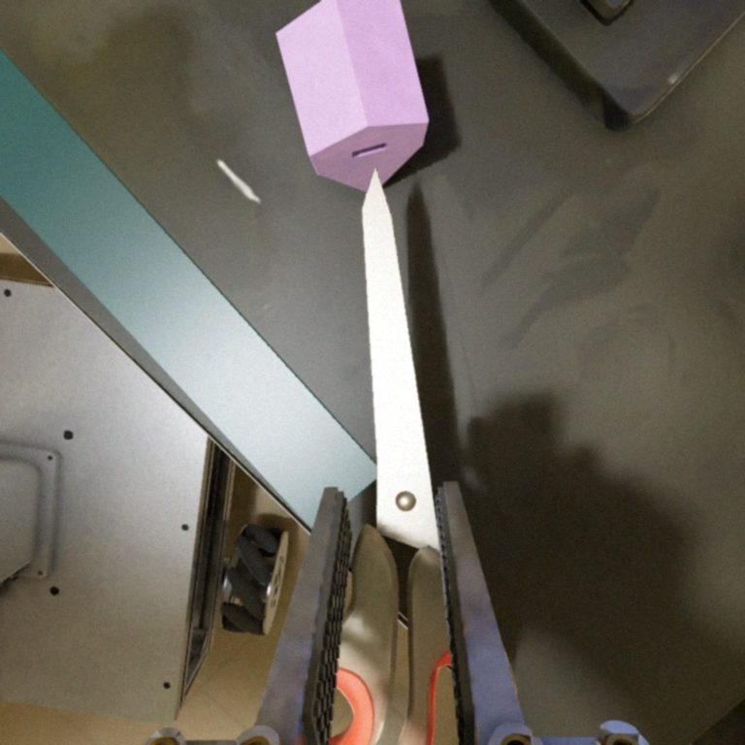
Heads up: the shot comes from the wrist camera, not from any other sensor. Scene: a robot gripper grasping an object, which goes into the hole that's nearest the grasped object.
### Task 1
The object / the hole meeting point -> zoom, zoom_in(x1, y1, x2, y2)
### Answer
zoom_in(320, 130, 450, 260)
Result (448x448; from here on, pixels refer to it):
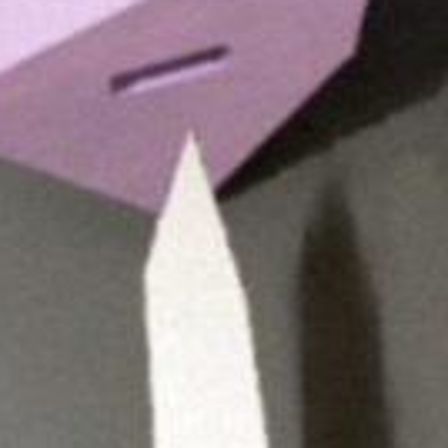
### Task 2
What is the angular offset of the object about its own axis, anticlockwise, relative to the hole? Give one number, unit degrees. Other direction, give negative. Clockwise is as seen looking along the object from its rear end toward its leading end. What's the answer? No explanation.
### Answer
3.1
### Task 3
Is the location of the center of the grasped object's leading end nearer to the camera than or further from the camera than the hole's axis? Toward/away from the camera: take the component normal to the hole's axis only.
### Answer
nearer
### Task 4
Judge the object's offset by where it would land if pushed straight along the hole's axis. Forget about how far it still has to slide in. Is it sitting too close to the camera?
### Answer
Yes
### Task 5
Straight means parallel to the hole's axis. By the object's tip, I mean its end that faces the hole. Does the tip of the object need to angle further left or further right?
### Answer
Further left
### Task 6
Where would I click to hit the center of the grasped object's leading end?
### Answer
[190, 125]
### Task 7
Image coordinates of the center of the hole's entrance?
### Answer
[170, 71]
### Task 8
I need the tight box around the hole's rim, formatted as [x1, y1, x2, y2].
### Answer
[108, 42, 231, 99]
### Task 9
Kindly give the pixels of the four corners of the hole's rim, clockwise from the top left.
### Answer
[108, 77], [231, 42], [230, 65], [111, 99]
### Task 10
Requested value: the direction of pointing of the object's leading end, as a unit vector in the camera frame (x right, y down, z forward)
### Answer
[-0.03, -0.99, -0.11]
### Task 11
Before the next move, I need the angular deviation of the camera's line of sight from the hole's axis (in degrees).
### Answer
73.1°
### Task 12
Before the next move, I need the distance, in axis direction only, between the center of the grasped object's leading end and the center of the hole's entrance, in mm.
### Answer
5.9 mm
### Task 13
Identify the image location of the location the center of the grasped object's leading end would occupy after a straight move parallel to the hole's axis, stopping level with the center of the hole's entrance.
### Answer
[174, 61]
